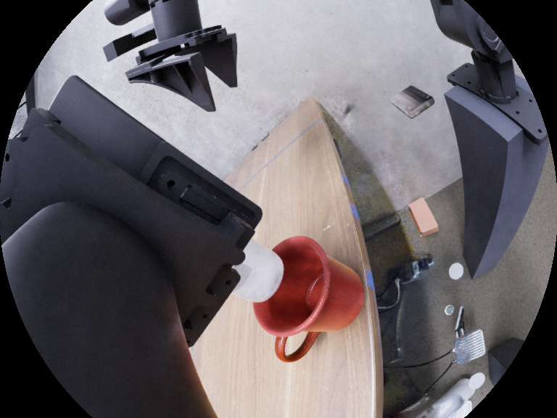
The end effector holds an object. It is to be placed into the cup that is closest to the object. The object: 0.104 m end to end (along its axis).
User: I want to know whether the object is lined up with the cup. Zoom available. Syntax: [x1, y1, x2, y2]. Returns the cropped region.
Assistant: [170, 190, 340, 360]
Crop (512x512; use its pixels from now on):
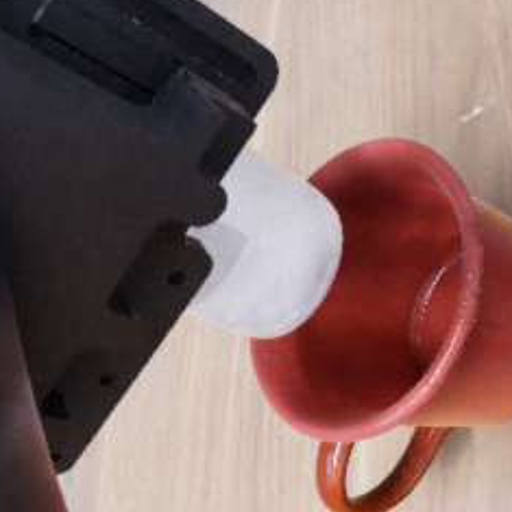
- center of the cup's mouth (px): (341, 282)
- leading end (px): (299, 272)
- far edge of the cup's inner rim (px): (264, 256)
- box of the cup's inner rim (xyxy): [253, 147, 460, 429]
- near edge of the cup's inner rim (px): (454, 315)
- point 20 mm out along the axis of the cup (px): (288, 264)
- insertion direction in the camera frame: [0.73, 0.46, 0.50]
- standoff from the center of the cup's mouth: 7.0 mm
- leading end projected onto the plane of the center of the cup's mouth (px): (316, 277)
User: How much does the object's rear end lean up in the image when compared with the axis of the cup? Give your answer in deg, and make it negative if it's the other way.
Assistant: 7
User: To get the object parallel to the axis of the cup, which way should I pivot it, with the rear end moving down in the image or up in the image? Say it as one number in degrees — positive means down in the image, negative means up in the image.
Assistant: 7
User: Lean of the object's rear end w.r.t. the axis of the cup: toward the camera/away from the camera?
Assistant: away
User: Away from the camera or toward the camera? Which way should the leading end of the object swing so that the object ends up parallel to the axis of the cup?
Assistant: away
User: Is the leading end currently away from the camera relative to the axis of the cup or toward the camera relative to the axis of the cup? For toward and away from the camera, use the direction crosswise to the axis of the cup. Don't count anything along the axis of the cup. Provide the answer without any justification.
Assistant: away
